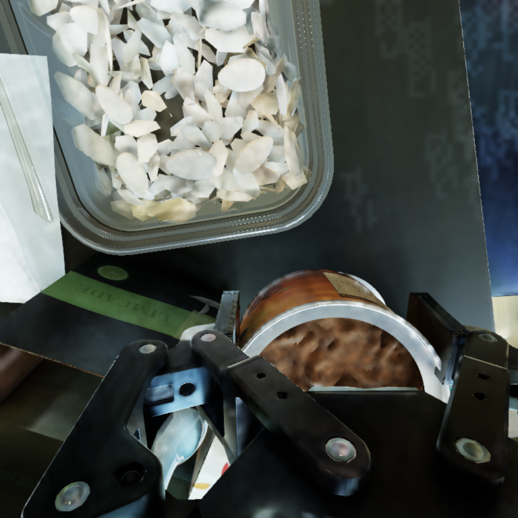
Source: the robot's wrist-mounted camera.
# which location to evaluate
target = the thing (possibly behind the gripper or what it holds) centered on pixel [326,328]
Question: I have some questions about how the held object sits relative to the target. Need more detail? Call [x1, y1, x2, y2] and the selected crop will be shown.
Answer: [170, 210, 440, 480]
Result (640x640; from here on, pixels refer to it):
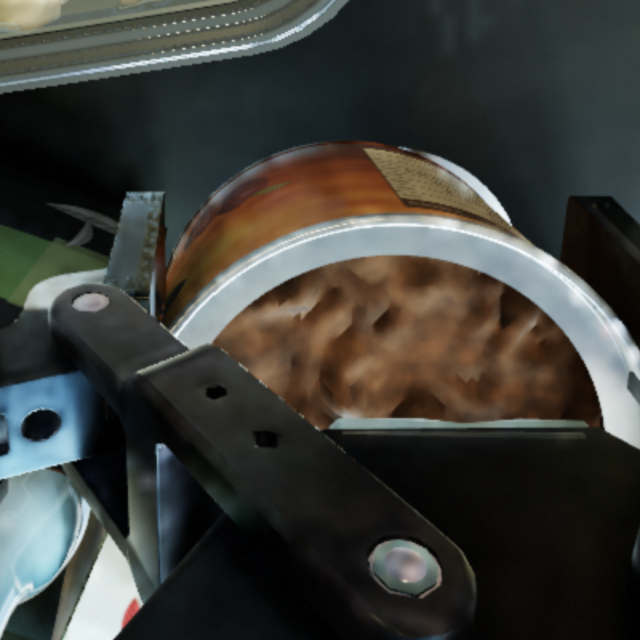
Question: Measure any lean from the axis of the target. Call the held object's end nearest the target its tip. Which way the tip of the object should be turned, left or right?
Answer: It should be turned to the right.
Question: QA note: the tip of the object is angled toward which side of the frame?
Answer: Left
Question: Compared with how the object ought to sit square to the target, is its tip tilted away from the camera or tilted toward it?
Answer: Away from the camera
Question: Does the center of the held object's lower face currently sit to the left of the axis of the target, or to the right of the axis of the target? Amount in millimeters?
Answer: 9.2 mm left
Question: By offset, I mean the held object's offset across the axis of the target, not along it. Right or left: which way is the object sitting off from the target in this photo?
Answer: left
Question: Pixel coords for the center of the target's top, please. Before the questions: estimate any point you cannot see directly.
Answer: [372, 281]
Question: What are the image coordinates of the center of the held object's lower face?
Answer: [341, 318]
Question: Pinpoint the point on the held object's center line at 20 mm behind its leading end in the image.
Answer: [354, 357]
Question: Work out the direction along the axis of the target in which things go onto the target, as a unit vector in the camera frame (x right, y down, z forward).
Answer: [0.02, -0.34, 0.94]
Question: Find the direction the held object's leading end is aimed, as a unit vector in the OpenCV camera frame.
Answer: [0.02, -0.17, 0.98]
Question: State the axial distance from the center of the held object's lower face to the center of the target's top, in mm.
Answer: 12.5
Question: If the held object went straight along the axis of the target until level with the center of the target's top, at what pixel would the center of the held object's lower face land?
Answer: [335, 289]
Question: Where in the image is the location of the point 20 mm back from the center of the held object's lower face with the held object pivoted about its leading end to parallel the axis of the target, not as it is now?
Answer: [354, 372]
